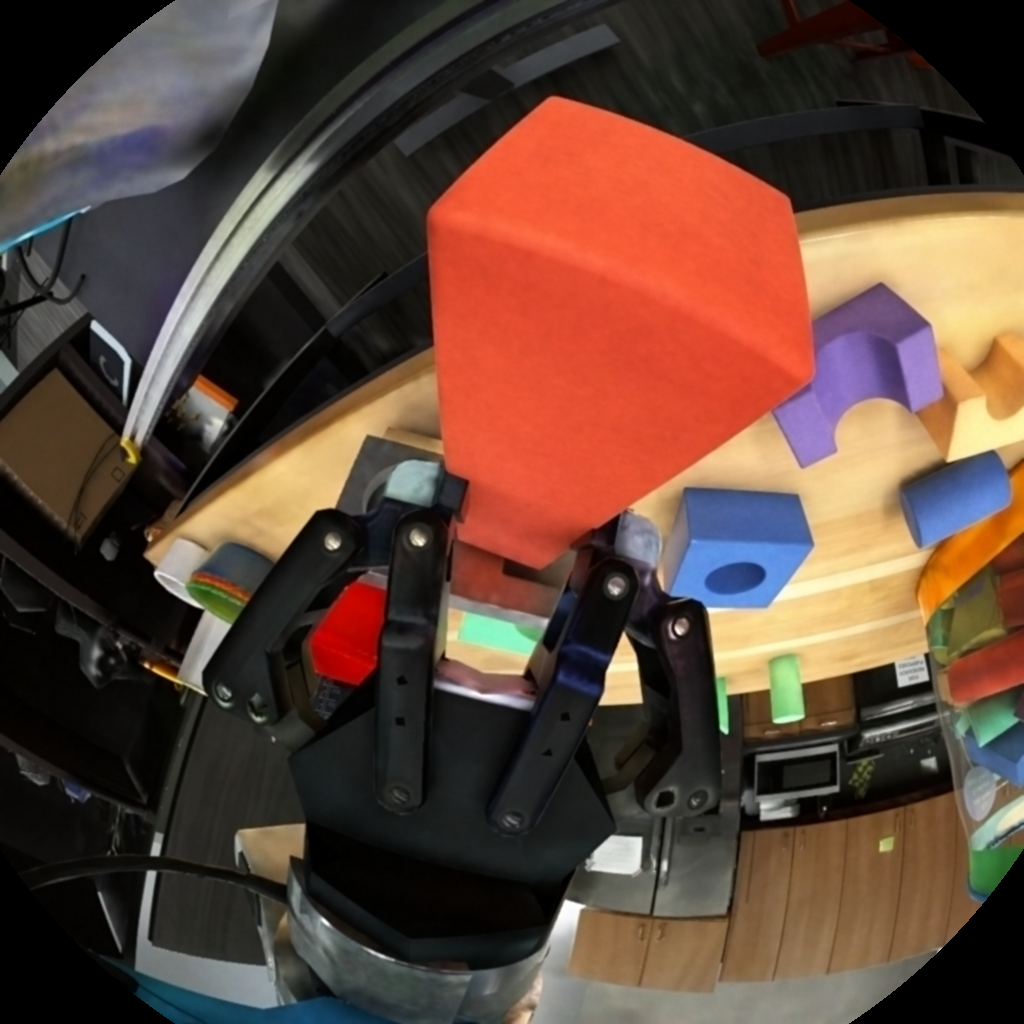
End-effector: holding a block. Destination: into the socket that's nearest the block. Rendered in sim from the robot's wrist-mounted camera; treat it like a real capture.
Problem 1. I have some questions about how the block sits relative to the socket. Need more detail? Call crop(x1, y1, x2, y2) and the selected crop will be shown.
crop(370, 130, 830, 590)
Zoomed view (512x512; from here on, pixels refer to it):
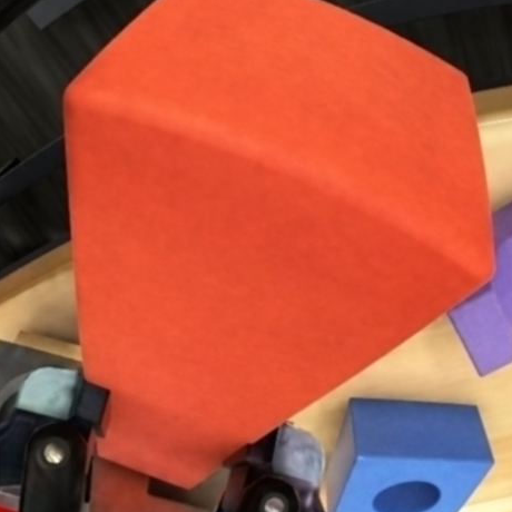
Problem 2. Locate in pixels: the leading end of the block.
[160, 426]
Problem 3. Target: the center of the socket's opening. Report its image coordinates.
[203, 458]
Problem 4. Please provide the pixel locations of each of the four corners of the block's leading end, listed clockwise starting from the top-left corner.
[132, 365], [221, 399], [190, 490], [96, 456]
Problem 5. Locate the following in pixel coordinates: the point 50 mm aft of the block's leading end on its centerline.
[180, 384]
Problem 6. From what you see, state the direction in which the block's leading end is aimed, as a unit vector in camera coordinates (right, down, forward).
[-0.11, 0.24, 0.97]
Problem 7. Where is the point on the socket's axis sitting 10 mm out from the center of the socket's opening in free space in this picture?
[211, 449]
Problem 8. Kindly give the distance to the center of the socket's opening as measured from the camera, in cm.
18.4 cm
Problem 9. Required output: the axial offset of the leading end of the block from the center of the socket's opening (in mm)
5.2 mm
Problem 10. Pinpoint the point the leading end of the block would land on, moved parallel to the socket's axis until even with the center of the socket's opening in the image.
[157, 432]
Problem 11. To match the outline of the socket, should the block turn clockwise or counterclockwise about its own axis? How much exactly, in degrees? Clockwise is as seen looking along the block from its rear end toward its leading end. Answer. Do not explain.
counterclockwise, 6°
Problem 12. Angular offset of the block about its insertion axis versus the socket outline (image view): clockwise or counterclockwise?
clockwise
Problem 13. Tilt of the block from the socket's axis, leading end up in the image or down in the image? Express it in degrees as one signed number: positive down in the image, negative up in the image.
-10
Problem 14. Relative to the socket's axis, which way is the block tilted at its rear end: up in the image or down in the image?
down
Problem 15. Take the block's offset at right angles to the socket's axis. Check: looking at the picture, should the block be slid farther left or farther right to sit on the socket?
Farther right
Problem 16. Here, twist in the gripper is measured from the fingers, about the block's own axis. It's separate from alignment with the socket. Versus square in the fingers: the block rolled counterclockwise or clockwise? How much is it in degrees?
clockwise, 6°
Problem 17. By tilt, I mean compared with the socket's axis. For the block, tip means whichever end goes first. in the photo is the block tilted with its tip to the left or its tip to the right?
right
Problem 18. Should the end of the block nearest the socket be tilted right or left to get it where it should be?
left
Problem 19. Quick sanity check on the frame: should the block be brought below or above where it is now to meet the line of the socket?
Below
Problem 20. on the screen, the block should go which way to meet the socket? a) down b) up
a
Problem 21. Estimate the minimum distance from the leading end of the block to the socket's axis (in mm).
20.7 mm
